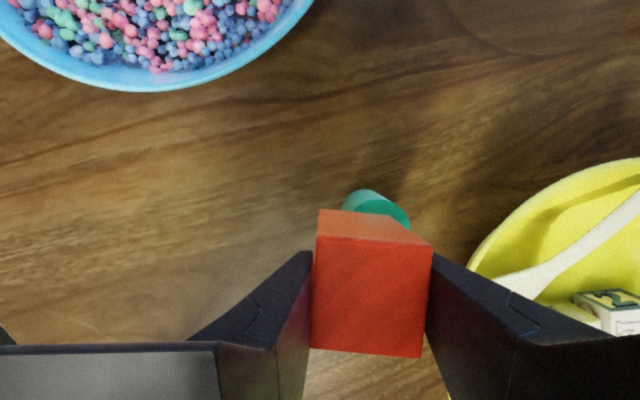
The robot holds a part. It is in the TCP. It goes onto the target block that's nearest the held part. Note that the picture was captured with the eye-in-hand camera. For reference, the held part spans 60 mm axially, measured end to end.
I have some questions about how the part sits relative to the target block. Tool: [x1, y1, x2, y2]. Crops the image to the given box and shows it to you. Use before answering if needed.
[240, 140, 460, 360]
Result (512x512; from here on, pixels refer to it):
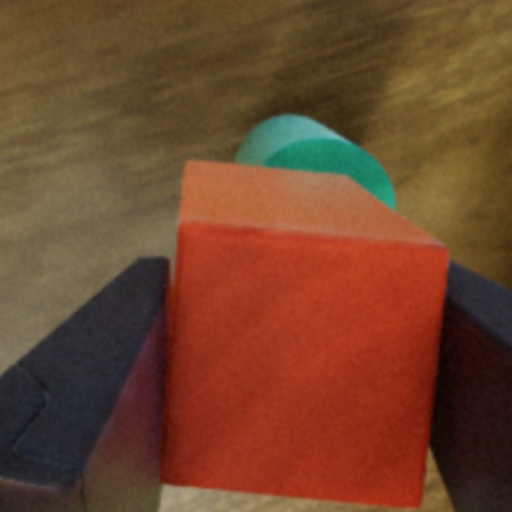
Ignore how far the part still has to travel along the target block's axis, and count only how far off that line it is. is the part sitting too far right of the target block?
no
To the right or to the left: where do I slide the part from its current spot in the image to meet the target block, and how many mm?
To the right, 12.5 mm
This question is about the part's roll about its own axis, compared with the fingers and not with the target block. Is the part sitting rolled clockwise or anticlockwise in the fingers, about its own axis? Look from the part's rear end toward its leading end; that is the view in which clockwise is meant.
clockwise
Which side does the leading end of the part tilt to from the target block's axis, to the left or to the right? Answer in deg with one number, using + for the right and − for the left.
0.2
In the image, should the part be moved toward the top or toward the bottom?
Top
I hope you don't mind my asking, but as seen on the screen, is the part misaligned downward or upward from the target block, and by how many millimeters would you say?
Downward, 4.5 mm
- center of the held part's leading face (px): (260, 249)
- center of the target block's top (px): (321, 211)
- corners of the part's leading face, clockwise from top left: (184, 159), (350, 171), (335, 337), (172, 325)
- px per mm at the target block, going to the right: 5.3
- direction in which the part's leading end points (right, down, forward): [0.01, -0.08, 1.00]
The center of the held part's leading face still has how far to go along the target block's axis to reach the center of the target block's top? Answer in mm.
Unclear when looking along the axis: probably 4 to 21 mm. A look from the side would settle it.
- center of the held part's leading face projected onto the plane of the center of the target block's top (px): (255, 234)
